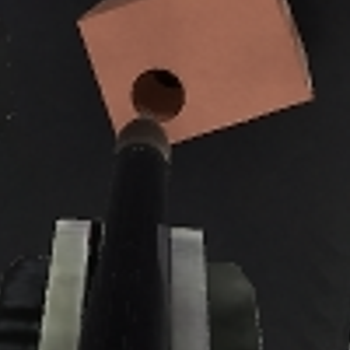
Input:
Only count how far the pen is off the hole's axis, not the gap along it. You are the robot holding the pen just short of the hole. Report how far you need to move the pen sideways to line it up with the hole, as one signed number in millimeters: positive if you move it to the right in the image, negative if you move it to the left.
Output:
+2.0 mm

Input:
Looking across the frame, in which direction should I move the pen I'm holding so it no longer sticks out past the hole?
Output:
To the right.

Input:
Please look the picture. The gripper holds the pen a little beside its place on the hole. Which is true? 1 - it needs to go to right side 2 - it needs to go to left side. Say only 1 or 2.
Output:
1

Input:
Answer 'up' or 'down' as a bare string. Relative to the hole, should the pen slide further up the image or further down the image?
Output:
up

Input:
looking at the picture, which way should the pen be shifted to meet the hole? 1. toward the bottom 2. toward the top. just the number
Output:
2

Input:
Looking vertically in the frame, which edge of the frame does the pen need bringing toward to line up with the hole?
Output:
The top edge

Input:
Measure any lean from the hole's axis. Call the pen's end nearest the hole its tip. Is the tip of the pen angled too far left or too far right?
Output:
Too far left

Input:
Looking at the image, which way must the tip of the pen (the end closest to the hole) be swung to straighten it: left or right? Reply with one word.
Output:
right
